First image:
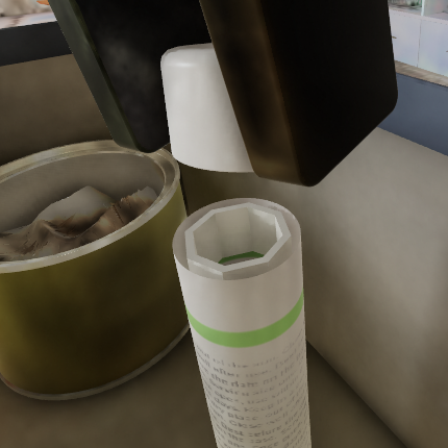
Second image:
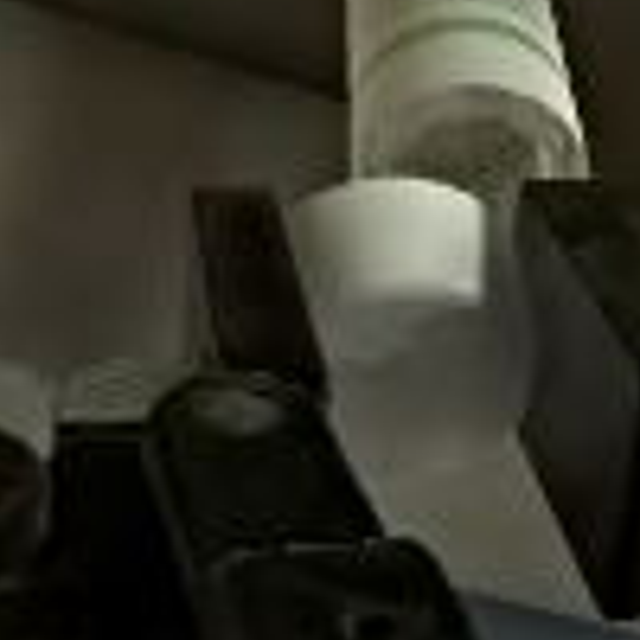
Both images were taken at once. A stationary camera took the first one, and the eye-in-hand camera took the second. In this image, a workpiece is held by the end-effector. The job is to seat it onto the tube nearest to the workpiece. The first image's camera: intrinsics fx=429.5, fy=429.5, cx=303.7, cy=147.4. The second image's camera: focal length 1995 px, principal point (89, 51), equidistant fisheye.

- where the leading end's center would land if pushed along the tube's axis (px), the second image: (374, 164)
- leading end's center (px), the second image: (381, 282)
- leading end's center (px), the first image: (258, 144)
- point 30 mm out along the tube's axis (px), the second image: (497, 359)
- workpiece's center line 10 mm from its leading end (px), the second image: (397, 359)
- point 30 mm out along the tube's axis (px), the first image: (214, 73)
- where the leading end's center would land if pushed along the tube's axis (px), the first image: (270, 260)
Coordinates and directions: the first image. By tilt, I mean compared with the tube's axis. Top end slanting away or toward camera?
away
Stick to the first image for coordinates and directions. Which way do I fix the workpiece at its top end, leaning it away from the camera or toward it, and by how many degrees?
Toward the camera, 10°
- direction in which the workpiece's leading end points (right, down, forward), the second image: [-0.01, -0.56, 0.83]
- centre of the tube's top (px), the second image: (471, 188)
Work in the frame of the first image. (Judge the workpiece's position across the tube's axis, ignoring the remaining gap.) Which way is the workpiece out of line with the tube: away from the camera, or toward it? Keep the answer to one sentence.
It is out of line toward the camera.
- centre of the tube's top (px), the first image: (237, 233)
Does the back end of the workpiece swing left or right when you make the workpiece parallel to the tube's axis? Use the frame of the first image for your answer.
left
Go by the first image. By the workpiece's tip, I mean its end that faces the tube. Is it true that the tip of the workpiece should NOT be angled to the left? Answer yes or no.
yes
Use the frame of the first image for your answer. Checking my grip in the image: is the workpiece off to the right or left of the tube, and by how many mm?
Right, 5.1 mm
